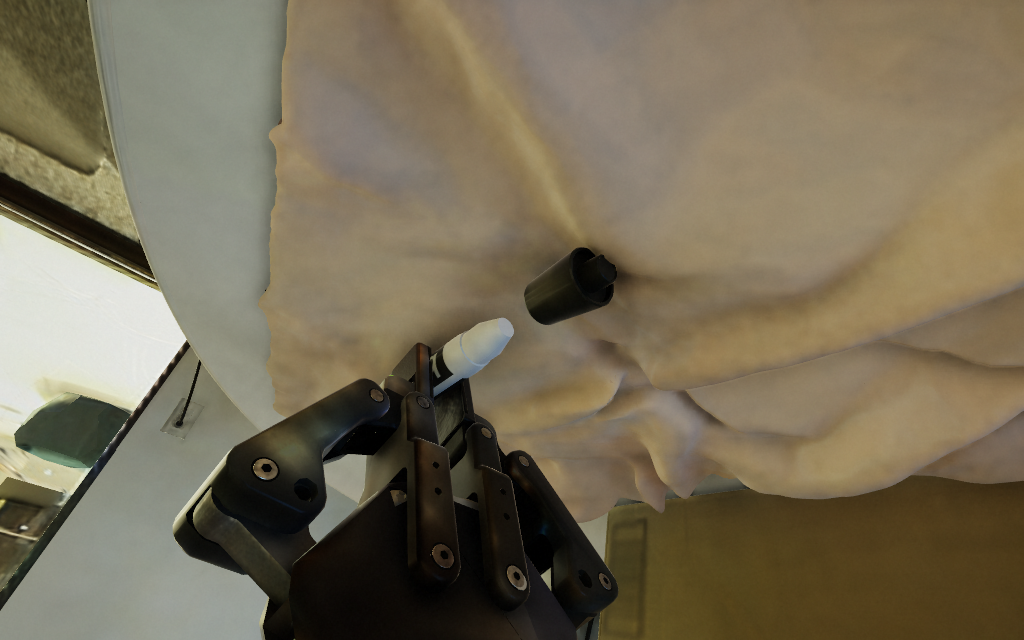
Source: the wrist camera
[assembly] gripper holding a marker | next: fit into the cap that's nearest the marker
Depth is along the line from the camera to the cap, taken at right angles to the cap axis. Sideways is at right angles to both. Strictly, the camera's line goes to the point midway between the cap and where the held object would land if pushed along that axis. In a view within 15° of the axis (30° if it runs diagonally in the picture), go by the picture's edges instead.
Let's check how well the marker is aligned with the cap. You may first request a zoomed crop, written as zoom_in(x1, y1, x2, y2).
zoom_in(400, 210, 620, 430)
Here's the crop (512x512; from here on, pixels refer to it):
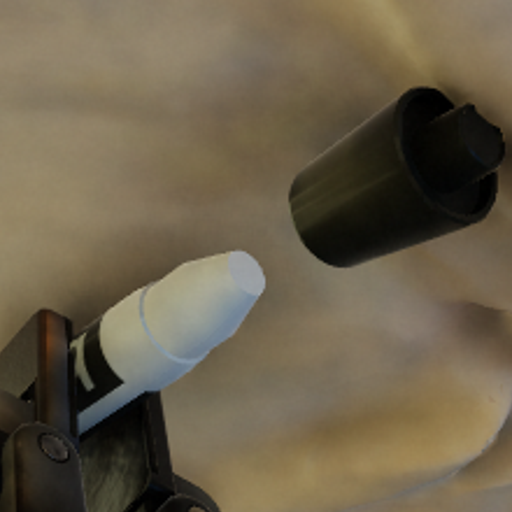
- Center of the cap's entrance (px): (329, 217)
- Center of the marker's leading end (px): (246, 272)
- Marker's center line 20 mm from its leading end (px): (169, 326)
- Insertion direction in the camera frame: [0.62, -0.33, -0.71]
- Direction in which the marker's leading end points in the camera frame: [0.67, -0.47, -0.57]
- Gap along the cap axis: 2.32 cm
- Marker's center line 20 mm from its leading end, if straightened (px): (175, 309)
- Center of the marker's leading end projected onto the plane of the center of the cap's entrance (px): (344, 221)
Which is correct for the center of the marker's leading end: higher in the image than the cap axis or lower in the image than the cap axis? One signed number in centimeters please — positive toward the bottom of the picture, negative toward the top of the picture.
0.16
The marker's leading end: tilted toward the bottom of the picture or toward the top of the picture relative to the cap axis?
Up
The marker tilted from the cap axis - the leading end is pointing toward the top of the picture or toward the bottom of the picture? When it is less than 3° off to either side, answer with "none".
Up
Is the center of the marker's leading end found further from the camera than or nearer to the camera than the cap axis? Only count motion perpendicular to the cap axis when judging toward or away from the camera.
Further
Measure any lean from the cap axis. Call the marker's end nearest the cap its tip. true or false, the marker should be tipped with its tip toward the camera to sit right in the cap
true
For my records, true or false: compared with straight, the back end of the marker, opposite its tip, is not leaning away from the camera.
True
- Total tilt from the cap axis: 12°
